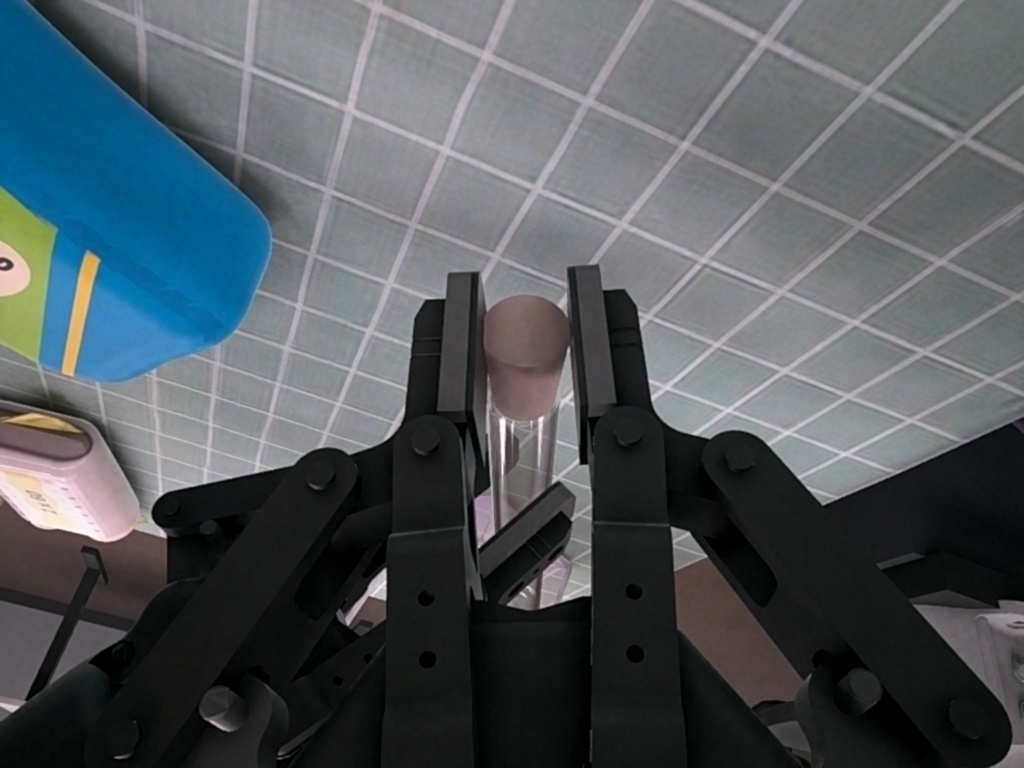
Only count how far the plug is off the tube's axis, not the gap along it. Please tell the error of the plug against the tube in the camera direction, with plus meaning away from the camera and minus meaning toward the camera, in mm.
-3 mm

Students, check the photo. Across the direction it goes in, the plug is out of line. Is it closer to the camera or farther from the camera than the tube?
Closer

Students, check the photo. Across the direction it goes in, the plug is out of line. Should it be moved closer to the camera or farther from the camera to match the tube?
Farther
